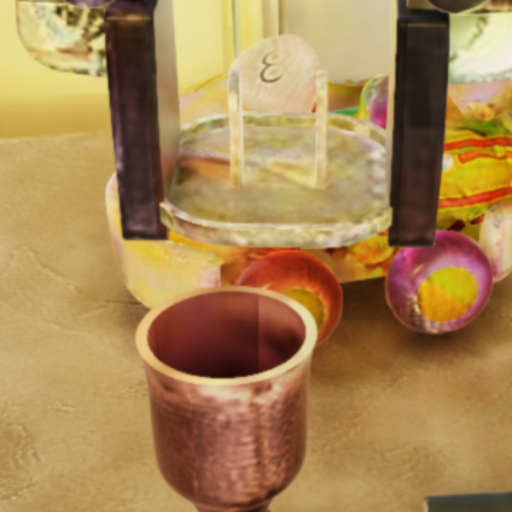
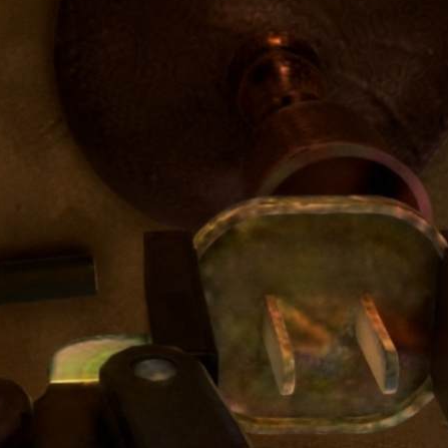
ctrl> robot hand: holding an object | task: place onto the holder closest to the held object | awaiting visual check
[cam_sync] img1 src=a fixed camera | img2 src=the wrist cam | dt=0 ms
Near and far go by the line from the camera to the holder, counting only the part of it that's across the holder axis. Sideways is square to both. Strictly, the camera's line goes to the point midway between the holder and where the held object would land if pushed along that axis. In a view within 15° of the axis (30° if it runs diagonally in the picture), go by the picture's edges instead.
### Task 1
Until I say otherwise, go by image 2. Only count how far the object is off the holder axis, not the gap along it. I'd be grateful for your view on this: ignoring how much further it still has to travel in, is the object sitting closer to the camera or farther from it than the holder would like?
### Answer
closer
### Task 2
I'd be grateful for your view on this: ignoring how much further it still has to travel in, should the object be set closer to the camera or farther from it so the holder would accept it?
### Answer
farther
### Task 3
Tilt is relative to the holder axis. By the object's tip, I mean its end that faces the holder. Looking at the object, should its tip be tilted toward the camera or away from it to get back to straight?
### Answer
toward
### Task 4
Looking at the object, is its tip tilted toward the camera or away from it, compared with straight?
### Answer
away
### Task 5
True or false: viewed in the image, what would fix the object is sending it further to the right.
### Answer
True
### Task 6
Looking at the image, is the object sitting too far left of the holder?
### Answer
Yes
